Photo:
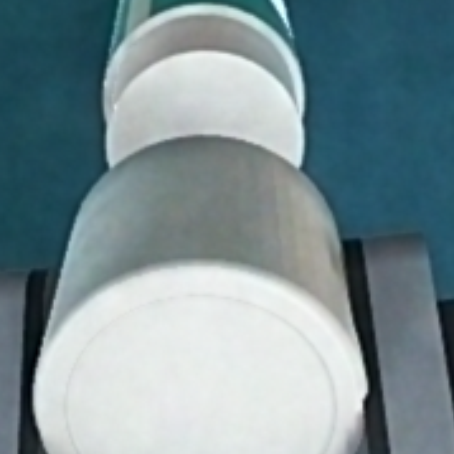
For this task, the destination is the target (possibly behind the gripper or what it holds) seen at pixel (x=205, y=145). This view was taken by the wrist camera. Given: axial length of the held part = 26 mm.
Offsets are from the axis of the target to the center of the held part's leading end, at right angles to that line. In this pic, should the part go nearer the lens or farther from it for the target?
Nearer
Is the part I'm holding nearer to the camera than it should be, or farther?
It's farther than it should be.
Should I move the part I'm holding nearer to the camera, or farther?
I should move it nearer.
